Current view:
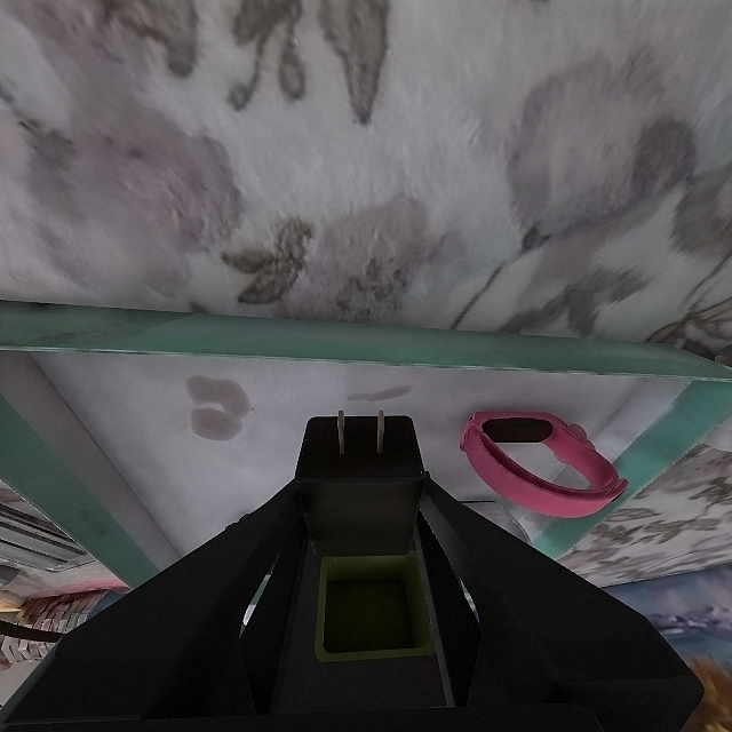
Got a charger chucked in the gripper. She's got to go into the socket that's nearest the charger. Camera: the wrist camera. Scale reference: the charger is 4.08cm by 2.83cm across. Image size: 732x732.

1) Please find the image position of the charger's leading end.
x=361, y=520
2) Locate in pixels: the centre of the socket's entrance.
x=374, y=597
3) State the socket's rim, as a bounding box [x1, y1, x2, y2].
[321, 555, 432, 653]
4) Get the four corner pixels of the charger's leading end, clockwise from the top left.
x=321, y=491, x=401, y=490, x=411, y=555, x=312, y=557
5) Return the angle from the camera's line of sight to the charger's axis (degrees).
26
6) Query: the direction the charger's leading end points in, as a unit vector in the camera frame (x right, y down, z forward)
[0.00, 0.84, 0.54]
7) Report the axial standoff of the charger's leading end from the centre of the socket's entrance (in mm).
23.3
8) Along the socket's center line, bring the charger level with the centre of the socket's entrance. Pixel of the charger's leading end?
x=357, y=542
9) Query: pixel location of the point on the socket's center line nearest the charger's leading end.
x=381, y=578
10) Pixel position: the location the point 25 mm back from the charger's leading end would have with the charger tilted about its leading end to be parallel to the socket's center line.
x=367, y=489
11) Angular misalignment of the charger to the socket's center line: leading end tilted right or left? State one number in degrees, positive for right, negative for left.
6
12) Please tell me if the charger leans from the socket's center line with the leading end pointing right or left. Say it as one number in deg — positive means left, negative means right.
-6
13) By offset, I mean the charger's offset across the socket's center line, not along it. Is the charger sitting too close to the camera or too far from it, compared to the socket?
Too far
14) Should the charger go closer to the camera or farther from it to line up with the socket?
Closer
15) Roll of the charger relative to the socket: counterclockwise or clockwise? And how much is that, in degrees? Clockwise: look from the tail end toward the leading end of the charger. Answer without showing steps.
2° clockwise
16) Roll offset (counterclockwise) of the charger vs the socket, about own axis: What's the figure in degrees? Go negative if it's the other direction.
-2
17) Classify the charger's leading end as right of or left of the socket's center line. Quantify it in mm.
14.1 mm left
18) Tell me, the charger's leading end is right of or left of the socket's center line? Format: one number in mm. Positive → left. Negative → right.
14.1
